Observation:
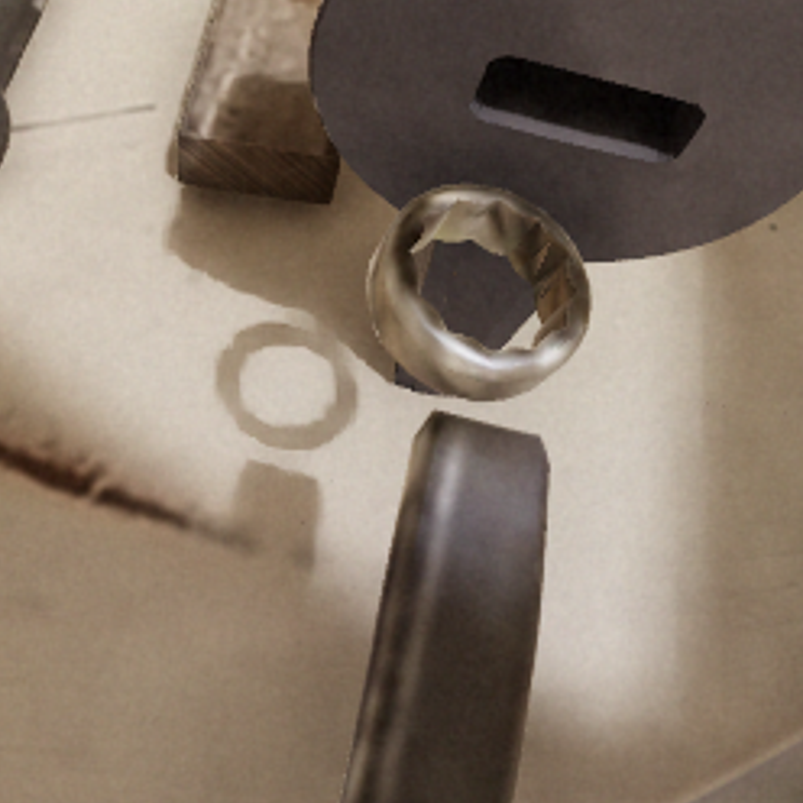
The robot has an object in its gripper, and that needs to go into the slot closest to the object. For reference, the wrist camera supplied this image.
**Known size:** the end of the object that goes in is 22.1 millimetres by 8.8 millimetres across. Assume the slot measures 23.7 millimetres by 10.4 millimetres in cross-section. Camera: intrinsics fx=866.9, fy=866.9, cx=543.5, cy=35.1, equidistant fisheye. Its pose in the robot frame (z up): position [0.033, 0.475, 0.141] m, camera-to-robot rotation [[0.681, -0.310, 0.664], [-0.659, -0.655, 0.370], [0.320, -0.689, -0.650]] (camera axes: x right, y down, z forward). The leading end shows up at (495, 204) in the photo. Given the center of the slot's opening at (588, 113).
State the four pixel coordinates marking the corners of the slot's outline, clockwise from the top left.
(493, 50), (713, 108), (671, 167), (465, 117)
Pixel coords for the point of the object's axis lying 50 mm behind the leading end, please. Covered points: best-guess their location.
(406, 682)
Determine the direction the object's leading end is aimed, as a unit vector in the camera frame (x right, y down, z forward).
[0.12, -0.67, 0.73]
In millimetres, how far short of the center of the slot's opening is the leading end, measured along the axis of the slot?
5.3 mm
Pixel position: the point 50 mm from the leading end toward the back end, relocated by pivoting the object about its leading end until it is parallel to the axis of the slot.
(458, 689)
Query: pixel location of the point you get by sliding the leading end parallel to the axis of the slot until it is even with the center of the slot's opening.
(498, 166)
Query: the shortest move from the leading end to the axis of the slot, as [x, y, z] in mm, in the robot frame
[4.3, -4.5, 11.8]
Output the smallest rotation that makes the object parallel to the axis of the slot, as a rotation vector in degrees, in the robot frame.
[-1, 1, 5]
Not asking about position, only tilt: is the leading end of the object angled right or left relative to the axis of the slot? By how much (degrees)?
Right, 4.9°
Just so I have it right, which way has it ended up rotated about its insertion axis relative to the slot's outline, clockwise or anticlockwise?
Clockwise
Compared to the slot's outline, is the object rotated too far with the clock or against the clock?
with
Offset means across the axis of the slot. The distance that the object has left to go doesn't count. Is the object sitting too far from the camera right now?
Yes
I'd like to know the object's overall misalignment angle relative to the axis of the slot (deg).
4.9°
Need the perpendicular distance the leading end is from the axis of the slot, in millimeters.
13.3 mm
